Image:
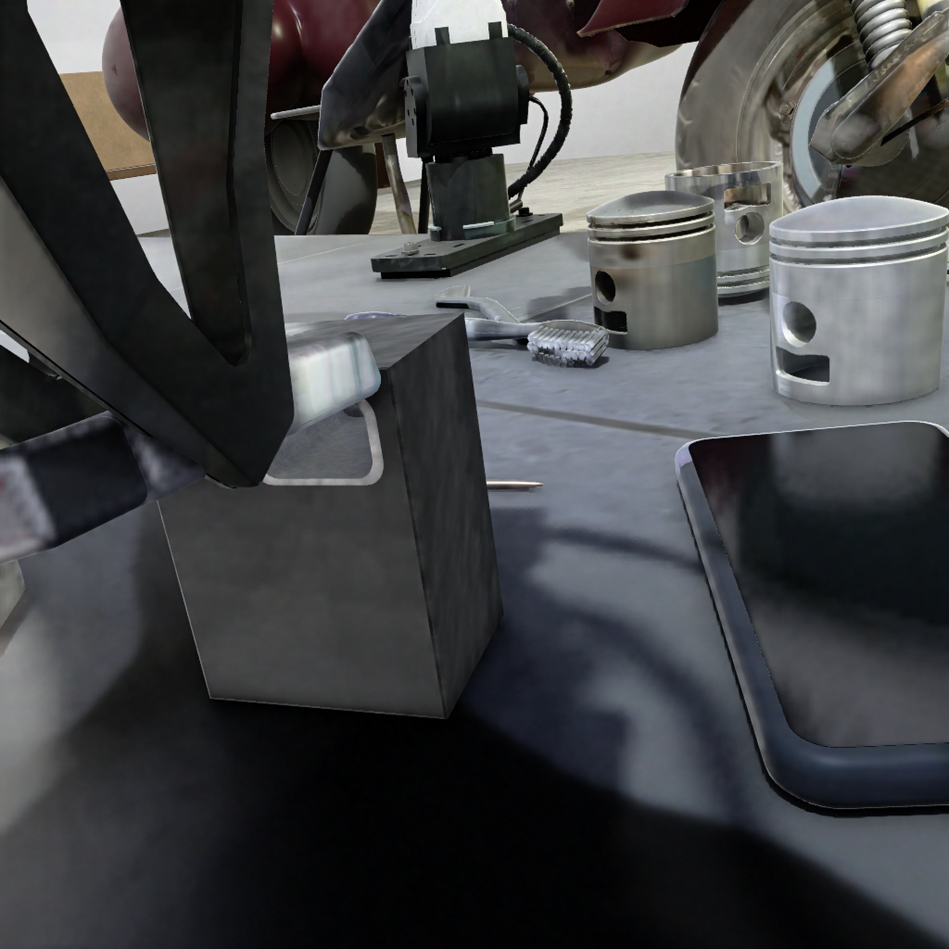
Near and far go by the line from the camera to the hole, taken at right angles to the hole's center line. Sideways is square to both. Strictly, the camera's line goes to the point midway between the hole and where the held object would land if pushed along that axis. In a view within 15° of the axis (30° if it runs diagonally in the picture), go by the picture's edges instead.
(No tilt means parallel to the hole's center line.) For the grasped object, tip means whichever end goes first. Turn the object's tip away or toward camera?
toward
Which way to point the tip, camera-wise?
Toward the camera.
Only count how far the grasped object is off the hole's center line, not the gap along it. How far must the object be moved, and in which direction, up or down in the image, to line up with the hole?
7.3 mm down
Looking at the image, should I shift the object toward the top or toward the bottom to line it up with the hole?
Shift it toward the bottom of the image.
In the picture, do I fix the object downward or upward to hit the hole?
Fix it downward in the picture.
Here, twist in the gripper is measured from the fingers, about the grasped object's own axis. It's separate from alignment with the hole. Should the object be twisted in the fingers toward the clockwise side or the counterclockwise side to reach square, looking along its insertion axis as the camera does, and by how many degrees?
the clockwise side, 14 degrees
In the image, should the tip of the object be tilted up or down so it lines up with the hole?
up
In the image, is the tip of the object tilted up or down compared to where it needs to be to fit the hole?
down
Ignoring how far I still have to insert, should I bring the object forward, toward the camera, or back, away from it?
I should bring it back.
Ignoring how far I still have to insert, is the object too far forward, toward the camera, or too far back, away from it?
It's too far forward.
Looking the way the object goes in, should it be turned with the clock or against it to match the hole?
With it
